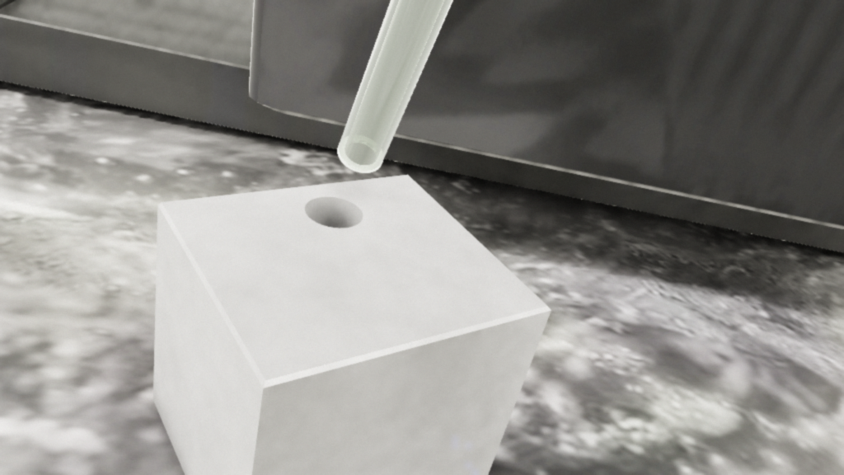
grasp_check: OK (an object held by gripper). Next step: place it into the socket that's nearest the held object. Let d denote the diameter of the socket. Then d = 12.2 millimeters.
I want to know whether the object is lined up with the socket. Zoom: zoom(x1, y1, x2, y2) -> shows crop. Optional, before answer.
zoom(160, 10, 530, 380)
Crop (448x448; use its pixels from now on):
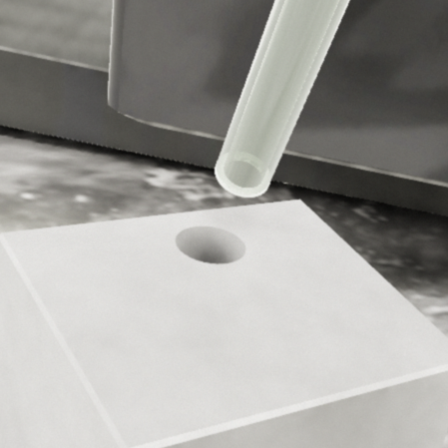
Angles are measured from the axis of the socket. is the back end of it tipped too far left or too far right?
right
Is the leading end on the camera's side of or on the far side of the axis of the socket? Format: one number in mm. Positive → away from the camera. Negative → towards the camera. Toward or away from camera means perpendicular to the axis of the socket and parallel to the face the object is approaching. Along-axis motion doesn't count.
7.0
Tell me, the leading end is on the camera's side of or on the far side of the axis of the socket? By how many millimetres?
7.0 mm to the far side
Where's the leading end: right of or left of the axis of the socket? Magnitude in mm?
3.2 mm right
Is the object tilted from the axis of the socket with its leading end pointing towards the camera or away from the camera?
away
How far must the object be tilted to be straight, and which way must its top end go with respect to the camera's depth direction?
20 degrees, top end away from the camera
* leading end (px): (242, 175)
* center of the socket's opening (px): (210, 244)
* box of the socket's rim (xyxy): [175, 226, 245, 263]
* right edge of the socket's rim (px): (245, 250)
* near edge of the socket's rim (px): (207, 263)
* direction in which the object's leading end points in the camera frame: [-0.33, 0.57, 0.75]
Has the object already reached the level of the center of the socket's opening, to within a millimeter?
no
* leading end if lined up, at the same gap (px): (220, 190)
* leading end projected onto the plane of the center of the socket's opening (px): (232, 228)
